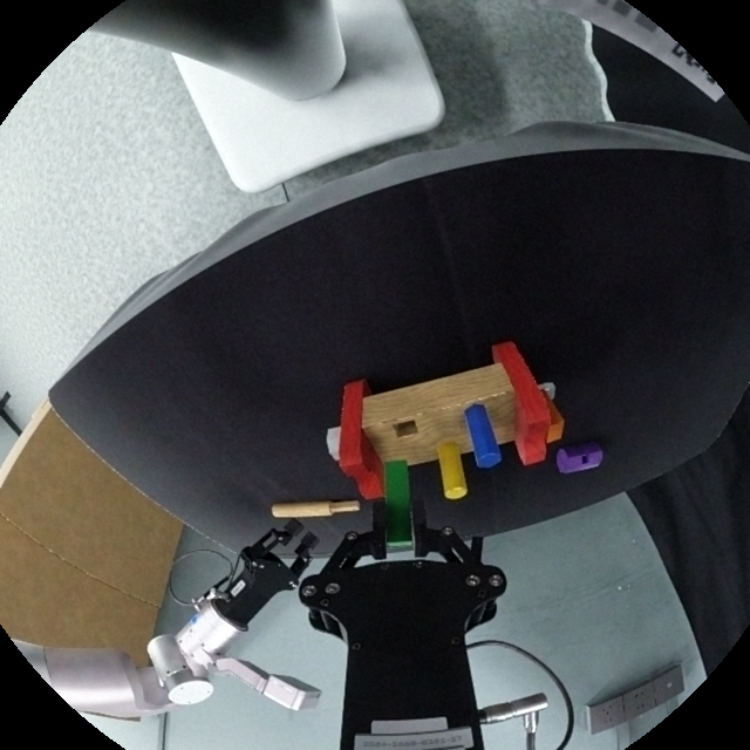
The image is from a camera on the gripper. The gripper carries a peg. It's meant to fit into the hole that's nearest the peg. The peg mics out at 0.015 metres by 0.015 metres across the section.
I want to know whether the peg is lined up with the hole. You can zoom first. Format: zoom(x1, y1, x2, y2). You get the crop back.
zoom(290, 370, 470, 550)
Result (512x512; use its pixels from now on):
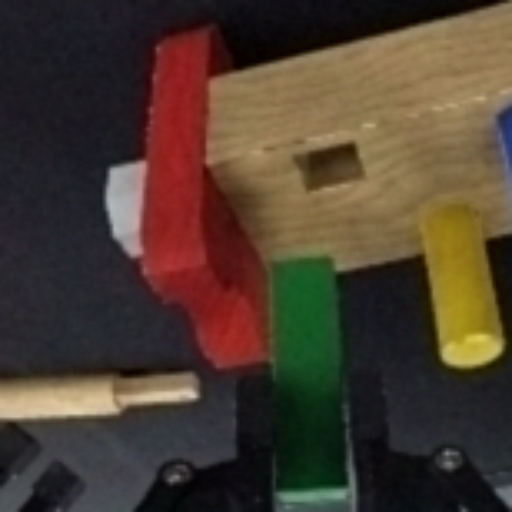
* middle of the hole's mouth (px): [331, 168]
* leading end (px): [302, 268]
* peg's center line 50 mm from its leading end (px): [313, 478]
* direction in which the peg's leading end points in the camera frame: [-0.02, -0.78, 0.63]
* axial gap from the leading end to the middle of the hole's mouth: 25.2 mm
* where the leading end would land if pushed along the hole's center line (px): [298, 185]
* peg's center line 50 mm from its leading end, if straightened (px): [311, 467]
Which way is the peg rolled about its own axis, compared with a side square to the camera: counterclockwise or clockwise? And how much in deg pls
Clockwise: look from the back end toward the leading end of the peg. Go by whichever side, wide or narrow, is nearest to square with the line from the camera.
counterclockwise, 1°
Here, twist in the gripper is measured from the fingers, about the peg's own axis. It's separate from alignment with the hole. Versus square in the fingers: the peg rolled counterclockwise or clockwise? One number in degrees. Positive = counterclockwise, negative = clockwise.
2
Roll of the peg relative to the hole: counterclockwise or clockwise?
clockwise
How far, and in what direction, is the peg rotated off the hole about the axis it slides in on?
13 degrees clockwise
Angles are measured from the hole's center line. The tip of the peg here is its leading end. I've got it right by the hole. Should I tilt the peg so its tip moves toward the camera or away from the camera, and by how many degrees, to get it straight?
Tip away from the camera, 11°
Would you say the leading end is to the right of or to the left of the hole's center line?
left
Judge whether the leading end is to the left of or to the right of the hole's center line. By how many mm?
left, 8.6 mm
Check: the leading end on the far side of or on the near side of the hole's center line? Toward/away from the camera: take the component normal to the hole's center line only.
far side
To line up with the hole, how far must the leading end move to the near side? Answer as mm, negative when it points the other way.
5.7
